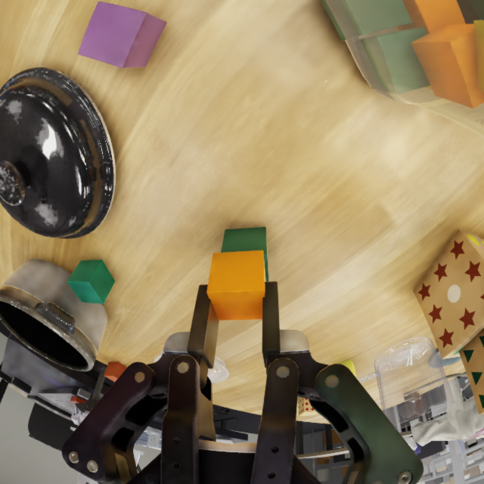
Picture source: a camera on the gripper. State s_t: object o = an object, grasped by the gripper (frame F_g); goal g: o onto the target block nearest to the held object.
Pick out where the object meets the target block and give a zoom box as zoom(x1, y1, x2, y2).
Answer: zoom(190, 230, 290, 330)
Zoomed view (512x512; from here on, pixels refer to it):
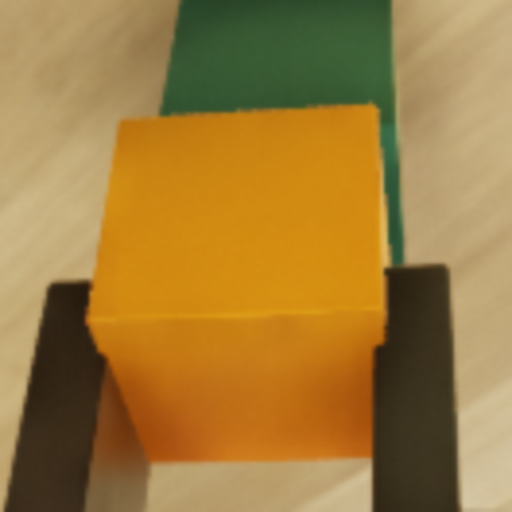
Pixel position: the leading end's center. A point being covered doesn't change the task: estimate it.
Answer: (261, 194)
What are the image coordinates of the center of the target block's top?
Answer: (286, 216)
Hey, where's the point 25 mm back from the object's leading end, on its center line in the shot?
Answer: (250, 392)
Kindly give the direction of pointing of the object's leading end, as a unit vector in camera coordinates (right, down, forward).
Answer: [0.04, -0.68, 0.73]
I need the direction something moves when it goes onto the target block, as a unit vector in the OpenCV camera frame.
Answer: [0.05, -0.62, 0.78]
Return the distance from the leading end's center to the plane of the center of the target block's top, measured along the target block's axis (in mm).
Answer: 1.5 mm
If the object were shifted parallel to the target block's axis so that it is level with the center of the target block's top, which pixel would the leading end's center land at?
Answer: (262, 184)
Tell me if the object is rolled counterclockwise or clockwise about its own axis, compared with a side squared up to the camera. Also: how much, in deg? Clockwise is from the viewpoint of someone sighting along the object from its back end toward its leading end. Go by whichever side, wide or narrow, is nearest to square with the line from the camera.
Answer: counterclockwise, 9°
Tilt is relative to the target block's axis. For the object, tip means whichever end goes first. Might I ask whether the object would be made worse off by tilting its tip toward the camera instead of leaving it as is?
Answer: Yes
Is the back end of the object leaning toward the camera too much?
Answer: No
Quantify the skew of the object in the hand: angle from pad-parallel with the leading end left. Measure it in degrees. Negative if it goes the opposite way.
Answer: 0
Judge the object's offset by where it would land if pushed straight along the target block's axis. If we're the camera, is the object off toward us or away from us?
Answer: toward us
